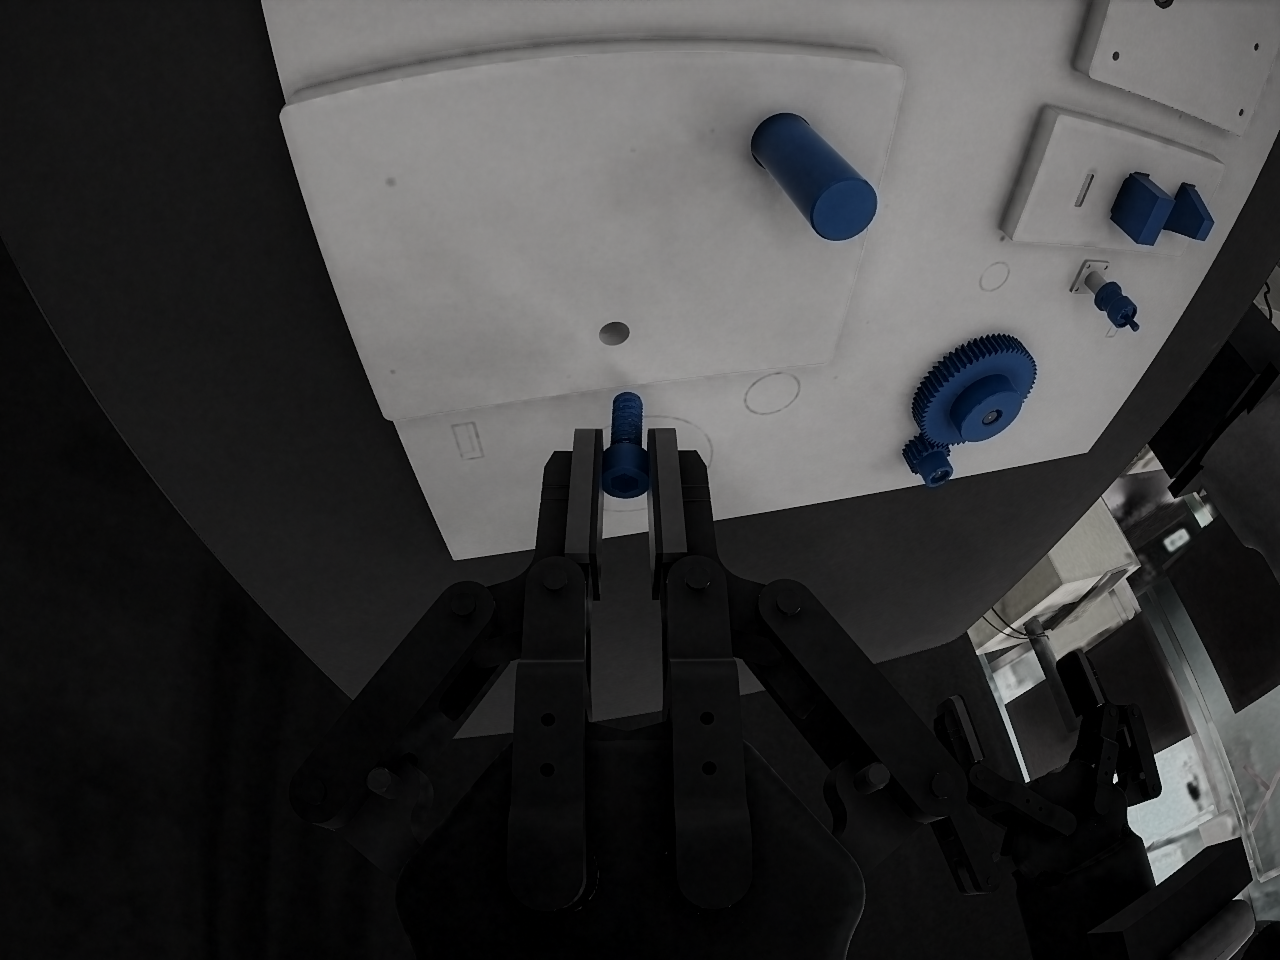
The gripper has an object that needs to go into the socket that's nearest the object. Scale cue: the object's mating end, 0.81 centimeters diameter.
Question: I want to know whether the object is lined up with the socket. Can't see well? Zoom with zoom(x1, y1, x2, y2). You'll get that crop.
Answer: zoom(510, 260, 760, 510)
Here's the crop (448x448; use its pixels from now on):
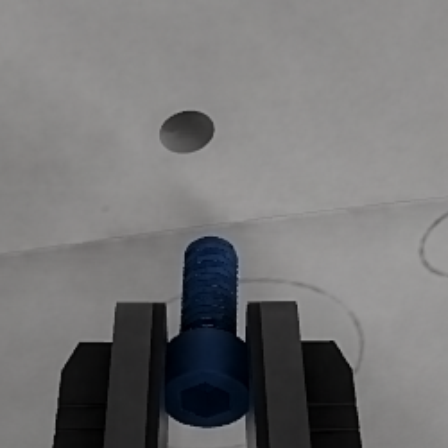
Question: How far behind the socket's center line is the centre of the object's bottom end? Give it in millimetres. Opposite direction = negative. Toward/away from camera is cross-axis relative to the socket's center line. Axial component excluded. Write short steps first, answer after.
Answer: Leading end at [211, 255], socket at [186, 132]
Gap along the axis ≈ 24.4 mm
Pushed straight in, it lands at [185, 152]
Its miss has a component of 18.5 px away from the viewer
Scale that way ≈ 4.51 px/mm
Offset = 18.5 / 4.51 = 4.1 mm
So: 4.1
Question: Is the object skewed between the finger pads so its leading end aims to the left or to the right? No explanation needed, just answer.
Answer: right
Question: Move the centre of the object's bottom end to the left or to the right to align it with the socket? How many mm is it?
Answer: right, 1.1 mm
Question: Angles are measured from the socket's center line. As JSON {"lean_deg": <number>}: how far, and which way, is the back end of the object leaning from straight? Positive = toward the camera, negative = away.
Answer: {"lean_deg": 4}
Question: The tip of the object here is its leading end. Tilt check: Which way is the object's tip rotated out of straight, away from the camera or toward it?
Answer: The tip is rotated 4° away from the camera.
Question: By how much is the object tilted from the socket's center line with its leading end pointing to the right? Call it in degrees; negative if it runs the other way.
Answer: 11
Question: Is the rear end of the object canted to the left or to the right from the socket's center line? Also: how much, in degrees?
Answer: left, 11 degrees
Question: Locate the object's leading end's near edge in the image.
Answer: [206, 236]
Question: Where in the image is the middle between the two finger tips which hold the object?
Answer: [206, 381]
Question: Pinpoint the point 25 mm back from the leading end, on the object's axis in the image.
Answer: [206, 383]
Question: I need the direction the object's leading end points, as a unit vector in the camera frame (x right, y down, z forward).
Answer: [0.01, -0.78, 0.62]
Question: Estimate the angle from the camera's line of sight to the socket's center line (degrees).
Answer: 41 degrees
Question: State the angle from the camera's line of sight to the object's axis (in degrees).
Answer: 45 degrees
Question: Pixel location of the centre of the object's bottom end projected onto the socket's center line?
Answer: [213, 235]
